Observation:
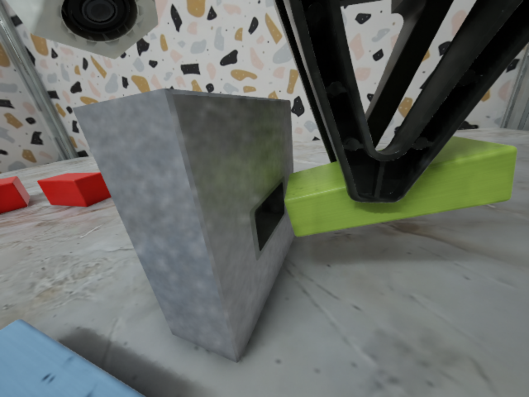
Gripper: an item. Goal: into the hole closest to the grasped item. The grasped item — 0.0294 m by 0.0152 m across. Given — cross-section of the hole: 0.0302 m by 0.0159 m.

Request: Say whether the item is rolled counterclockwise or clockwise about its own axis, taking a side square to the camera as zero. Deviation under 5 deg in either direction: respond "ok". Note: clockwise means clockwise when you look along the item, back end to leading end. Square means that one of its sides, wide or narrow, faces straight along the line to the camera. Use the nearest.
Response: Counterclockwise
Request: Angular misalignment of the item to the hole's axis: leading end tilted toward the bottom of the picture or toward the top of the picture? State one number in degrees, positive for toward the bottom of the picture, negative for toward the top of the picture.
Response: +17
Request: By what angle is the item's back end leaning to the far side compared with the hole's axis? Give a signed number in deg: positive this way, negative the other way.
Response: +5
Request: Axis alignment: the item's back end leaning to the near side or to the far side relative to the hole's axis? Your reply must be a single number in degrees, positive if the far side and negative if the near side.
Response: +5
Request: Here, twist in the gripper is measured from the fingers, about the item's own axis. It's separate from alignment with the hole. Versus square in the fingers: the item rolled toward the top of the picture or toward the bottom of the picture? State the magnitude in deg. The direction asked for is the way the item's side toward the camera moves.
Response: 1 deg down
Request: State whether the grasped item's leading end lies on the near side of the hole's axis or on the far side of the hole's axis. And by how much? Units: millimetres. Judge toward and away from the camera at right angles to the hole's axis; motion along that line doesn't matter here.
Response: 3.1 mm to the far side
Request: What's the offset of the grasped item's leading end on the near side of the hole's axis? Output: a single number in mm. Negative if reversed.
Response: -3.1
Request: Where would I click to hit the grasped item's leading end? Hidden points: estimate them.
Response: x=291, y=201
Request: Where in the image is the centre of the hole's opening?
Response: x=272, y=212
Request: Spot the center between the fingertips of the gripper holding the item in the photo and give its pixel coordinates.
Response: x=355, y=184
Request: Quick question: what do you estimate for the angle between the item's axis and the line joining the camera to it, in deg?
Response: 81
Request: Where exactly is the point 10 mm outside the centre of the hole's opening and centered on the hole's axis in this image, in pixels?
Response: x=297, y=214
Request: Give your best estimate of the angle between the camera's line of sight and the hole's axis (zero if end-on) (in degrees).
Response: 70
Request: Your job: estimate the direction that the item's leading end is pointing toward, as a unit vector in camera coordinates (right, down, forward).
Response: [-0.93, 0.22, 0.28]
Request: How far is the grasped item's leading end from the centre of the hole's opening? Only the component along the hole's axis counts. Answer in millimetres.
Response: 6.5 mm
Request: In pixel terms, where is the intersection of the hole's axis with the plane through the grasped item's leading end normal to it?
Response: x=288, y=213
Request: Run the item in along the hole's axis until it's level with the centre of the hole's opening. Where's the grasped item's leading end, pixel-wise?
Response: x=276, y=200
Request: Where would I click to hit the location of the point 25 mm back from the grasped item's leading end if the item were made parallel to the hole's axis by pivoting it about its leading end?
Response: x=361, y=206
